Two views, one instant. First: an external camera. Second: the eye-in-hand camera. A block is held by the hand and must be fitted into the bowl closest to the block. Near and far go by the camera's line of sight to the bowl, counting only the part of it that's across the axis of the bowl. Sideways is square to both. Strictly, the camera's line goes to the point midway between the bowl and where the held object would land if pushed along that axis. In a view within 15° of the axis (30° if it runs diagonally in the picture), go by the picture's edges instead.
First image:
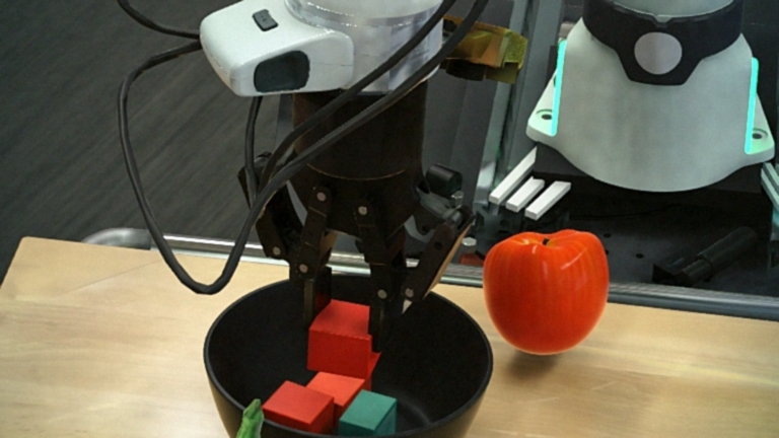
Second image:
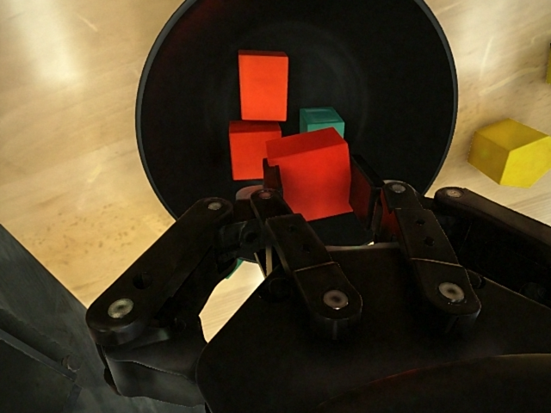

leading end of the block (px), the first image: [345, 359]
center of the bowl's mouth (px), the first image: [348, 352]
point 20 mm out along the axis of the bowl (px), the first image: [349, 324]
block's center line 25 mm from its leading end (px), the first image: [347, 322]
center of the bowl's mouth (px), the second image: [301, 149]
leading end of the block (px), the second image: [305, 164]
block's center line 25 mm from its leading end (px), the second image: [312, 184]
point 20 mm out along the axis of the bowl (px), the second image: [307, 165]
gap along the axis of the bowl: 1 mm
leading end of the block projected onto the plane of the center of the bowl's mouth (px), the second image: [304, 163]
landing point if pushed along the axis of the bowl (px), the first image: [345, 361]

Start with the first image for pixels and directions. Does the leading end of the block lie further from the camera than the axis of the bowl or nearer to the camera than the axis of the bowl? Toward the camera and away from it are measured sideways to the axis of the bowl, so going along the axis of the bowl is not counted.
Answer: nearer

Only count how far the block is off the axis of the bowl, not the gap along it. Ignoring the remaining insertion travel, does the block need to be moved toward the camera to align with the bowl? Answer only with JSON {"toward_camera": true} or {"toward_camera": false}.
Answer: {"toward_camera": false}

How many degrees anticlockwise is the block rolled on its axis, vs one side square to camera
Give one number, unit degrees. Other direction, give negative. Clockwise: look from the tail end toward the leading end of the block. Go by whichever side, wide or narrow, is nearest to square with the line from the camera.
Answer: -13

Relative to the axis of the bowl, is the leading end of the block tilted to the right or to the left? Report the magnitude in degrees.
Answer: 0°

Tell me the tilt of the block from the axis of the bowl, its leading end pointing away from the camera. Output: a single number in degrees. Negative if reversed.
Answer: -4

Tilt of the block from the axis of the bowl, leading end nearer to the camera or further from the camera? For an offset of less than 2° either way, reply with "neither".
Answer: nearer

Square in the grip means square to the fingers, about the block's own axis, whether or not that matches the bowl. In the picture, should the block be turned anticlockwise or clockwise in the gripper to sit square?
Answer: clockwise

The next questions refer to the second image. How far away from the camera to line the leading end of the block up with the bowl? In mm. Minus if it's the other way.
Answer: -9
